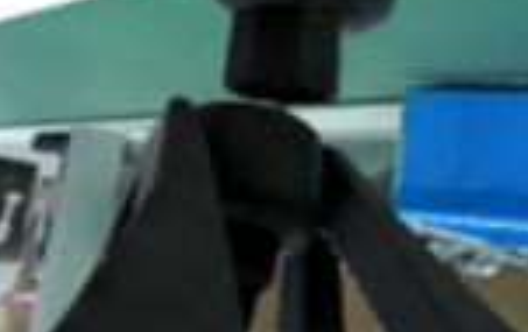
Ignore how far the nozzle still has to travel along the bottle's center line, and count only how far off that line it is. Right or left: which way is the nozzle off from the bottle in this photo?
It's off to the left.

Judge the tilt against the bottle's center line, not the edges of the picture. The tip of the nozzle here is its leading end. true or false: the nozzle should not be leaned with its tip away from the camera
true

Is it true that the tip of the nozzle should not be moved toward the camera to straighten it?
No

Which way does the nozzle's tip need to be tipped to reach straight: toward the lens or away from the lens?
Toward the lens, by 20°.
